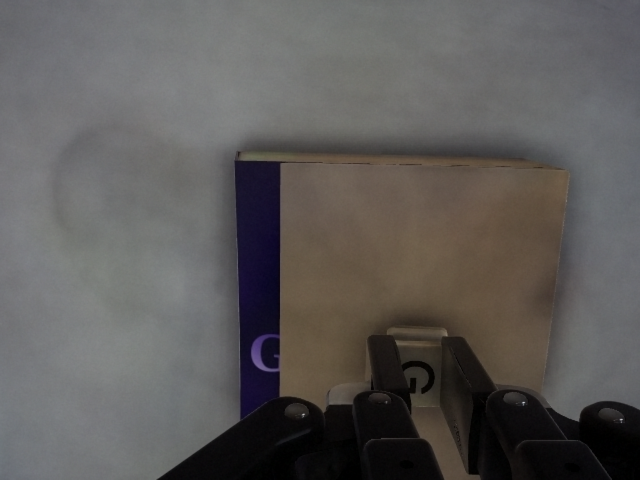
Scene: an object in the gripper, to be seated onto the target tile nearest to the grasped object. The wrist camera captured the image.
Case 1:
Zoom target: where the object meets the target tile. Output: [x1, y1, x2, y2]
[330, 300, 460, 430]
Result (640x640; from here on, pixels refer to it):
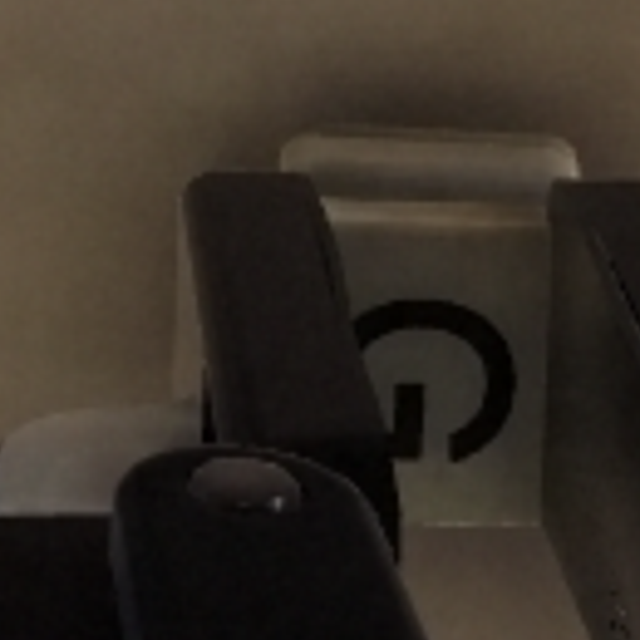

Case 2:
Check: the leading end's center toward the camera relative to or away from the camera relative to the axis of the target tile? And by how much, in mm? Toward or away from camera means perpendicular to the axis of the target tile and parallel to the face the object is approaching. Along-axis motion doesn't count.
Toward, 1.6 mm

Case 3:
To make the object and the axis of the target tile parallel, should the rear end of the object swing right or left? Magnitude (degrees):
Left, 5°

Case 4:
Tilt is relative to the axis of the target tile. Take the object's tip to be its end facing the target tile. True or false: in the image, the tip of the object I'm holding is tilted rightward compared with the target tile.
False

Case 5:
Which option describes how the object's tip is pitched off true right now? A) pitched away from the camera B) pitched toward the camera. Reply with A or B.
A

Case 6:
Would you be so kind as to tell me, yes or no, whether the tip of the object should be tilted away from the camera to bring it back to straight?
No

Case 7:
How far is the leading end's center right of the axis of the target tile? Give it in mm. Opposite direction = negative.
-2.1

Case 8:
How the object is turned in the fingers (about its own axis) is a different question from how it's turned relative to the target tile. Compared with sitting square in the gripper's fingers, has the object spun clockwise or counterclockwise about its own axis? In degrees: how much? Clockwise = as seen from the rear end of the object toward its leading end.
Clockwise, 1°

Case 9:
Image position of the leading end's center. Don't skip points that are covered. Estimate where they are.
(398, 347)

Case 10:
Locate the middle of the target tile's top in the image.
(424, 307)

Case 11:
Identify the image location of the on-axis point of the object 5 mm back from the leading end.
(411, 379)

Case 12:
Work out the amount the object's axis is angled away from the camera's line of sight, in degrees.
23°

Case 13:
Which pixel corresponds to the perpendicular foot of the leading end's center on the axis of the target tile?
(437, 365)

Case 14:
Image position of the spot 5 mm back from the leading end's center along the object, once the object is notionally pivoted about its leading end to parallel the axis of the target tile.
(406, 386)

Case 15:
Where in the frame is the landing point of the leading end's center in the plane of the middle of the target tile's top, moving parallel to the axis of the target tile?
(387, 290)
